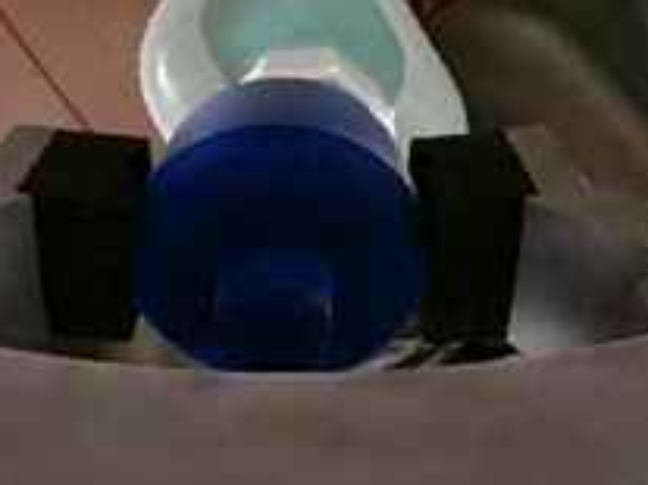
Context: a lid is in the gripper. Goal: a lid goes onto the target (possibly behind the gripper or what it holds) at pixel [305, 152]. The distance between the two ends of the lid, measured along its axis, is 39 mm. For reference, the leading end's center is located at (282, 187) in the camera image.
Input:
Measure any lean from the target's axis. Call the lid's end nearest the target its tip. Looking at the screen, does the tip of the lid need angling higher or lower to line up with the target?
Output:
Lower
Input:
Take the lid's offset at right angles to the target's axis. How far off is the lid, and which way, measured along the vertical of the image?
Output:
3.7 mm toward the bottom
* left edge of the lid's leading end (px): (160, 183)
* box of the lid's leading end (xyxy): [160, 75, 403, 289]
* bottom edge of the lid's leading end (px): (282, 290)
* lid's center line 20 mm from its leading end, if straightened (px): (277, 240)
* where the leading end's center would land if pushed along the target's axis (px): (282, 180)
